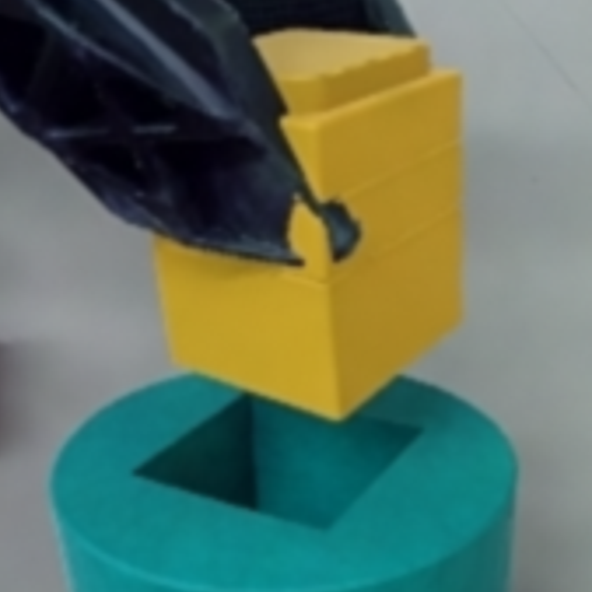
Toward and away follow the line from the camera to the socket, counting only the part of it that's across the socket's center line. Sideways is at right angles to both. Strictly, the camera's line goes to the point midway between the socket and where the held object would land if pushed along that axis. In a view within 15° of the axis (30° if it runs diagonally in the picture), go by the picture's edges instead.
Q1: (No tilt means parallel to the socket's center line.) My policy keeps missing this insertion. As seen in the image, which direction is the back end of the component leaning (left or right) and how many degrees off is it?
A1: Left, 5 degrees
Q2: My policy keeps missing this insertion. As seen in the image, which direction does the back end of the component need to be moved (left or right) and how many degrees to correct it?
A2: Right, 5 degrees
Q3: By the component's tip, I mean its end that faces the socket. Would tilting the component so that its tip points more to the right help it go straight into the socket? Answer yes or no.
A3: no
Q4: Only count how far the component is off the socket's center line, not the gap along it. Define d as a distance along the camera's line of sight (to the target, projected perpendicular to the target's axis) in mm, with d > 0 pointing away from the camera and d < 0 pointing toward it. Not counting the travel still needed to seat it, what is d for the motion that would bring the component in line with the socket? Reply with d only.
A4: -3.9
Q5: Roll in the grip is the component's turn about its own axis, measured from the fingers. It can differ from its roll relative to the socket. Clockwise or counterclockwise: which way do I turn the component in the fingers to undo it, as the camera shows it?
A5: counterclockwise
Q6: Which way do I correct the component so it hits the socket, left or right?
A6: left
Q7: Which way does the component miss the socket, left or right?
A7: right
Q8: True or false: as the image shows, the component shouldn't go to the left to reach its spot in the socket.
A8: False
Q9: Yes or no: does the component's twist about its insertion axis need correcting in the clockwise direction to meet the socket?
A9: No
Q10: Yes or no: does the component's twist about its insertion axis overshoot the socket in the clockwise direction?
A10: Yes
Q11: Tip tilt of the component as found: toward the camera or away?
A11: As found, the tip is tilted 7° away from the camera.
